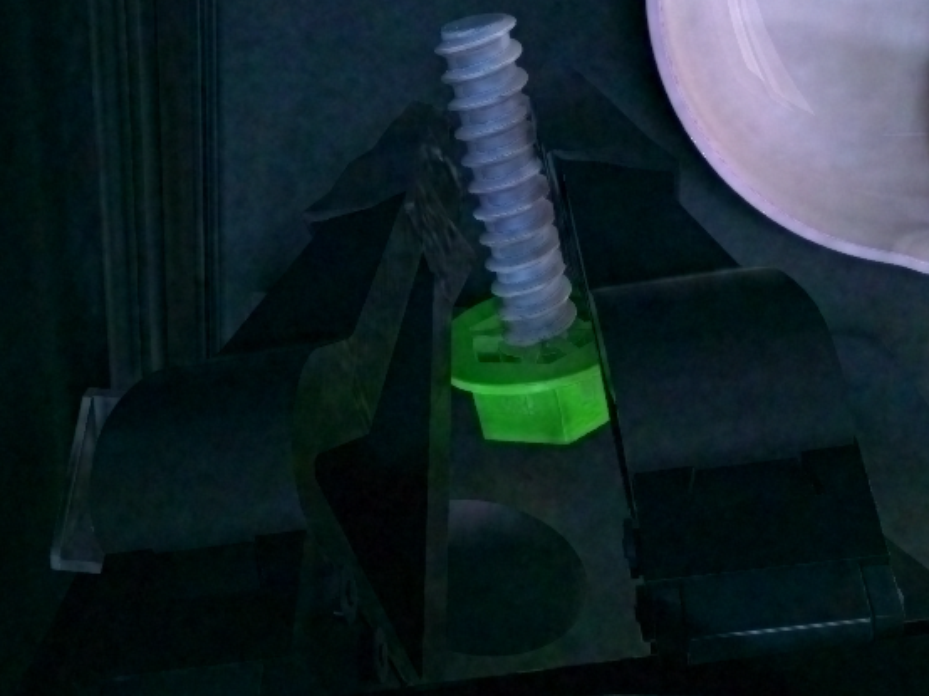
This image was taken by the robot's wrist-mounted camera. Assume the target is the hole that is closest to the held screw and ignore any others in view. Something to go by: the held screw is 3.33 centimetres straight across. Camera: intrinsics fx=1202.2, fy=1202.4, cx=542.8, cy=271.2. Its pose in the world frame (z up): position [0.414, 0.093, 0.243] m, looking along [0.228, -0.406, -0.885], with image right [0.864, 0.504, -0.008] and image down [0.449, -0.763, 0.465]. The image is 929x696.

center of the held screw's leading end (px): (556, 401)
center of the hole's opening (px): (478, 571)
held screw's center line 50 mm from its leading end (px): (487, 90)
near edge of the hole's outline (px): (460, 653)
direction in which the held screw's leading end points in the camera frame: [0.19, 0.90, 0.39]
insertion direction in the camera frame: [-0.17, 0.87, 0.46]
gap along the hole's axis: 0.028 m
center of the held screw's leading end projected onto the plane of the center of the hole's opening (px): (527, 540)
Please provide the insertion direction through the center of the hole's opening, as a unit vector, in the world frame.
[0.35, -0.94, 0.00]
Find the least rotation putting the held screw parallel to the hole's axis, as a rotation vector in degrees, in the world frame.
[4, 1, -21]
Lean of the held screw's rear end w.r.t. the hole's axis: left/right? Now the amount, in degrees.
left, 21°
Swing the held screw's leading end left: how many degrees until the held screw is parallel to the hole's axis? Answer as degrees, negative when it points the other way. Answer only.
21
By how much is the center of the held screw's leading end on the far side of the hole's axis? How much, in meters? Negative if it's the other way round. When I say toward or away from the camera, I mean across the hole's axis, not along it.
0.010
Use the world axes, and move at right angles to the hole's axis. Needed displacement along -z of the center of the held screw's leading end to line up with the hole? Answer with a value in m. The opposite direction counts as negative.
-0.009
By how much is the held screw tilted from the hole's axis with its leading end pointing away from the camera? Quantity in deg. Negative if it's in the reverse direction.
-2
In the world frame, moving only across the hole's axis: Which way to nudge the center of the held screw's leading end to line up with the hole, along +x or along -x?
-x
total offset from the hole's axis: 0.012 m
